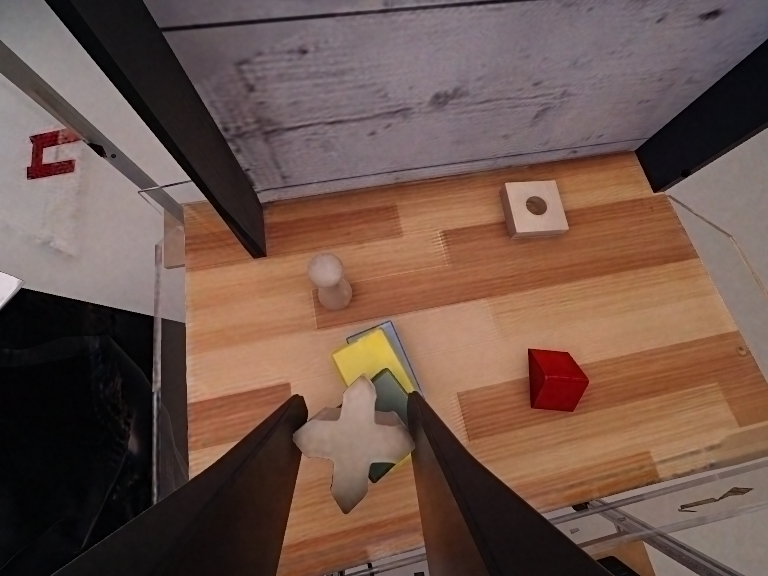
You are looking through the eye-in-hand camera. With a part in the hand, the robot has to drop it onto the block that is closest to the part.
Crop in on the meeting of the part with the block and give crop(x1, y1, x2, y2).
crop(270, 310, 500, 540)
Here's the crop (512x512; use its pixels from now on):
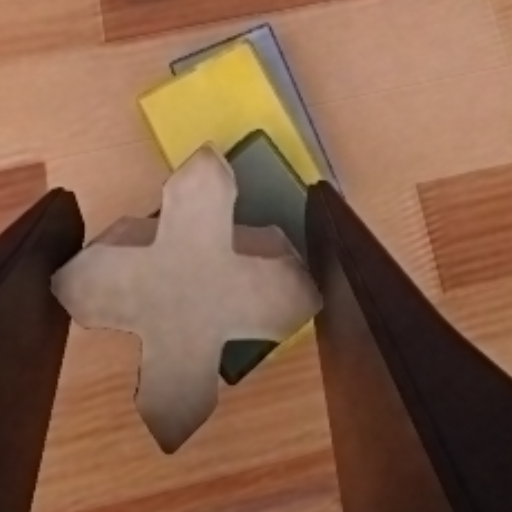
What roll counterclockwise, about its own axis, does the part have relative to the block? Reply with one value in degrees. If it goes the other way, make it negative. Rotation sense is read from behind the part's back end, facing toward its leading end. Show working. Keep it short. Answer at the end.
Across its leading end, its midline runs from [148, 190] to [245, 316]
Matched to the block, that would run from [150, 188] to [243, 318]
So it's rolled about 2° counterclockwise
Answer: 2
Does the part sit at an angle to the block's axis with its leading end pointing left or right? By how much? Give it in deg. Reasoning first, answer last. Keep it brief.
Leading end at [196, 252]
20 mm back along its center line: [189, 281]
If it were straight, that would be at [190, 277]
The difference has a component of 1.4 px left
At about 7.96 px/mm, that's 1.4 / 7.96 = 0.2 mm
Its back end leans asin(0.2 / 20) = 1° that way, so its leading end points right
Answer: 1° right
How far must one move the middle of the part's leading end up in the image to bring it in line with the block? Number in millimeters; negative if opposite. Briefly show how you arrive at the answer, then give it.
Leading end at [196, 252], block at [246, 251]
Gap along the axis ≈ 7.6 mm
Pushed straight on, it lands at [197, 245]
Its miss has a component of 7.2 px up in the image
Scale that way ≈ 6.53 px/mm
Offset = 7.2 / 6.53 = 1.1 mm
Answer: -1.1
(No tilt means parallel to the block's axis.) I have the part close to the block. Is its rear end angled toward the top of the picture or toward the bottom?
Bottom
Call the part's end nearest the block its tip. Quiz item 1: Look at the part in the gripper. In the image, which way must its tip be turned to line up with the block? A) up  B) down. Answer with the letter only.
B
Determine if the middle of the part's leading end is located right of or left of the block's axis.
left
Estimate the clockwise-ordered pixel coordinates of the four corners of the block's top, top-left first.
[123, 238], [261, 125], [369, 264], [230, 392]
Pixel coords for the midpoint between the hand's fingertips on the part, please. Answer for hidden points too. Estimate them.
[185, 201]
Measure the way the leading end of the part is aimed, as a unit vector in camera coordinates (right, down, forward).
[-0.04, 0.25, 0.97]
